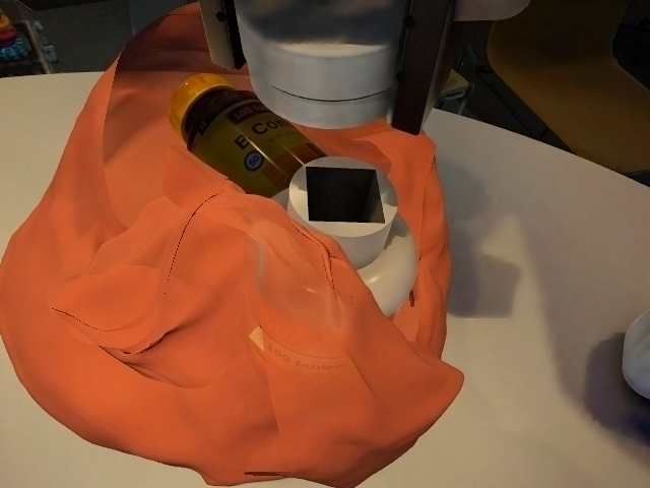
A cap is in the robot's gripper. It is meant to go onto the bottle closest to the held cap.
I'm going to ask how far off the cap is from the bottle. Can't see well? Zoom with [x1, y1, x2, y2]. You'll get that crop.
[80, 0, 480, 400]
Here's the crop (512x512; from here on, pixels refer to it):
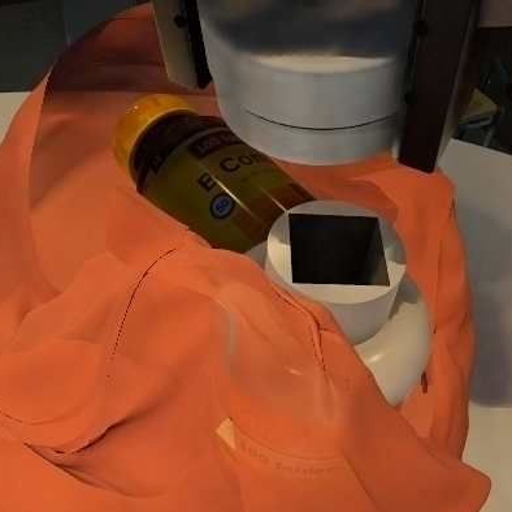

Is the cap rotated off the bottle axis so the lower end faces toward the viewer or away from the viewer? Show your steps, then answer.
If it were straight, the cap would be seen about 58° from end-on
It's seen about 51° from end-on
Its back end leans 58 - 51 = 7° toward the viewer, so its lower end points away from the viewer
Final answer: Away

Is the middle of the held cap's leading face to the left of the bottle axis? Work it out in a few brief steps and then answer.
Lower end at (322, 88), bottle at (337, 248)
Gap along the axis ≈ 33.9 mm
Pushed straight on, it lands at (302, 222)
Its miss has a component of 39.6 px to the left
Scale that way ≈ 4.47 px/mm
Offset = 39.6 / 4.47 = 8.9 mm
Final answer: Yes

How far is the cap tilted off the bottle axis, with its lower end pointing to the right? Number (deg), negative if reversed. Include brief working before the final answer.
Lower end at (322, 88)
10 mm back along its center line: (322, 38)
If it were straight, that would be at (330, 35)
The difference has a component of 6.6 px to the left
At about 5.94 px/mm, that's 6.6 / 5.94 = 1.1 mm
Its back end leans asin(1.1 / 10) = 6° that way, so its lower end points to the right
Final answer: 6

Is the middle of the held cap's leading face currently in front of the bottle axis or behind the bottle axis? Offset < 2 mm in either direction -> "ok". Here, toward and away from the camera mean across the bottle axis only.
Behind

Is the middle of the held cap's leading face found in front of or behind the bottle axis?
Behind
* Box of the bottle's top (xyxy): [266, 199, 405, 303]
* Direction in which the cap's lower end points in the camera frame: [0.01, 0.52, 0.86]
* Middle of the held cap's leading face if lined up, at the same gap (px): (367, 115)
